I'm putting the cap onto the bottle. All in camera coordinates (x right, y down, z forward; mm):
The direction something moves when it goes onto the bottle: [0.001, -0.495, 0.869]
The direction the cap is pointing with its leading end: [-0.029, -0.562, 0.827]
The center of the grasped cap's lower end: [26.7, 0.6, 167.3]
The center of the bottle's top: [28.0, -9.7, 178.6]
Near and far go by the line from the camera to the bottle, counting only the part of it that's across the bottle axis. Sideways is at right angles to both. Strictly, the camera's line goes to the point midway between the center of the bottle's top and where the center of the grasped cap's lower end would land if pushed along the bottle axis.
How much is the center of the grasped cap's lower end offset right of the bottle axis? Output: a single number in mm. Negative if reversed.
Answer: -2.3
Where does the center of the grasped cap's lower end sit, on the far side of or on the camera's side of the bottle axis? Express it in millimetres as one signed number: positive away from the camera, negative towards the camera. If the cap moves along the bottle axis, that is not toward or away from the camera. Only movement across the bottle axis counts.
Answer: +2.8
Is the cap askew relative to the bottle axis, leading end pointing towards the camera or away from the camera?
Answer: Towards
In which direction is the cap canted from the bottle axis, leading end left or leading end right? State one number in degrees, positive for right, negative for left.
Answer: 0
